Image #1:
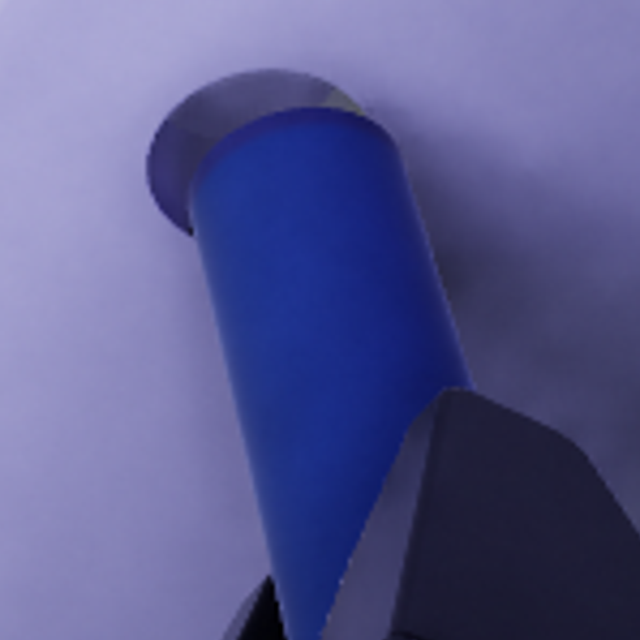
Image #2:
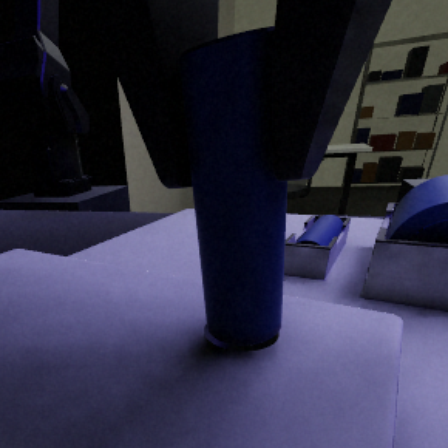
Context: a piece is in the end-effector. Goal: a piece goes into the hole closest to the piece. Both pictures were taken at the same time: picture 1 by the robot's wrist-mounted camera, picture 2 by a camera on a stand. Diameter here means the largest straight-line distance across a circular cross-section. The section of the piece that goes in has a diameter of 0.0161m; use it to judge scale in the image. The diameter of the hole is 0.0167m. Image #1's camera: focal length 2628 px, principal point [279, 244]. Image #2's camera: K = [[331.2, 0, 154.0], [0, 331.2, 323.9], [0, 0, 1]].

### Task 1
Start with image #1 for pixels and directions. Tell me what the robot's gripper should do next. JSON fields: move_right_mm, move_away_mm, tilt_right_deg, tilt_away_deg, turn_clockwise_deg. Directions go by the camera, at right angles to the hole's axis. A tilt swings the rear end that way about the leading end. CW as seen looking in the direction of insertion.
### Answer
{"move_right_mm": -2.1, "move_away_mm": -0.2, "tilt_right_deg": -3, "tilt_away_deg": -6, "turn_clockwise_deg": 0}
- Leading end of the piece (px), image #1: [294, 183]
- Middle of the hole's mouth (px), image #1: [261, 163]
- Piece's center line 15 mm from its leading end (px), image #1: [335, 334]
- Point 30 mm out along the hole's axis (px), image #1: [315, 450]
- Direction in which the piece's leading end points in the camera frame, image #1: [-0.18, -0.71, 0.68]
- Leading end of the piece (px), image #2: [243, 325]
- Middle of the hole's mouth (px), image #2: [240, 330]
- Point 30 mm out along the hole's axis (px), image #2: [249, 194]
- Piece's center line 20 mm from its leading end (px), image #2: [240, 239]
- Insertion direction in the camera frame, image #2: [0.07, 0.87, 0.49]
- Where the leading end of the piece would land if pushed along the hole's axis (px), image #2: [242, 335]
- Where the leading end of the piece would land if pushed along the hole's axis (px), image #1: [290, 160]
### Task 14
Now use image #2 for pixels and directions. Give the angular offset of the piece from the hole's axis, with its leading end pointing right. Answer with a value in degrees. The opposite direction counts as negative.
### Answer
5
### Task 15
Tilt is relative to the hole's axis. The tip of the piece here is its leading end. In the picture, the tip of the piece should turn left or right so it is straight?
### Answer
left
